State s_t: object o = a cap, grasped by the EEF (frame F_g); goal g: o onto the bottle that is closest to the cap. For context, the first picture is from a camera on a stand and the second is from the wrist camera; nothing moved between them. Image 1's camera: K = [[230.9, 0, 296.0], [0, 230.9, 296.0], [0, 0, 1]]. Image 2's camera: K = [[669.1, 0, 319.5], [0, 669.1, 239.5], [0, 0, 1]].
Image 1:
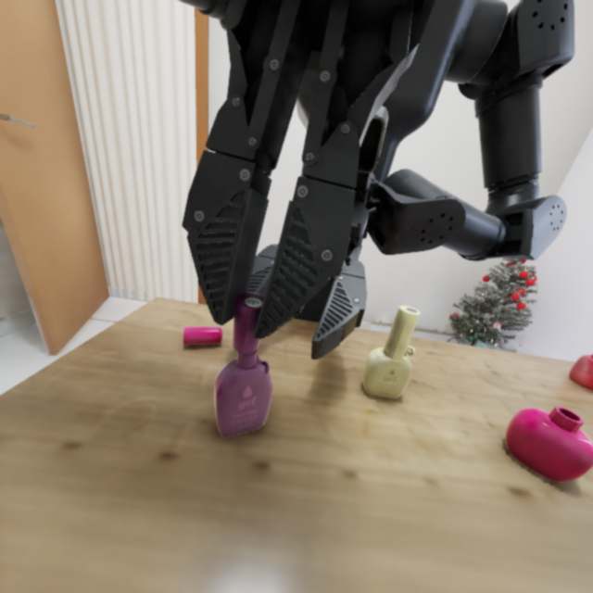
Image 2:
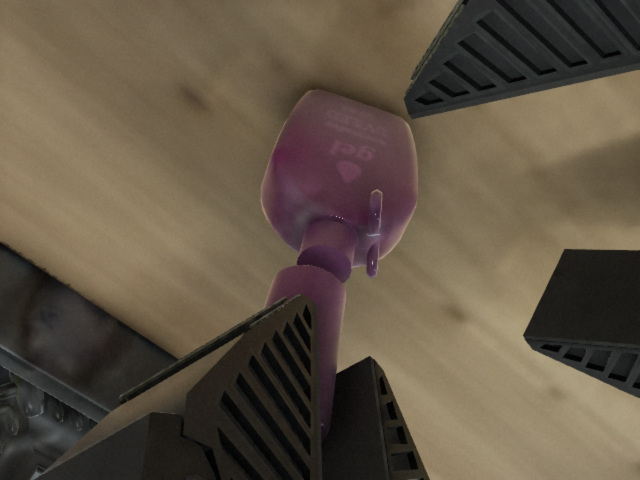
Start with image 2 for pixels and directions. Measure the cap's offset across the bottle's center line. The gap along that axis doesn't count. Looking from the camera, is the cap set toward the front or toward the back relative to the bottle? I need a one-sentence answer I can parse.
It is set toward the back.
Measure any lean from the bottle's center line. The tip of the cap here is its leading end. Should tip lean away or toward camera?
away
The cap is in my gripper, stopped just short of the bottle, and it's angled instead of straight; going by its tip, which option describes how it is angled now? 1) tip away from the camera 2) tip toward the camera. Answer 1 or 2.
2
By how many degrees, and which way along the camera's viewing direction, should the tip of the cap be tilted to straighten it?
9.0° away from the camera
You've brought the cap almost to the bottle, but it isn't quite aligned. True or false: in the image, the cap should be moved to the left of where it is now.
False
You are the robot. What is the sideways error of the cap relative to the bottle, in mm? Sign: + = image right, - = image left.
-2.0 mm
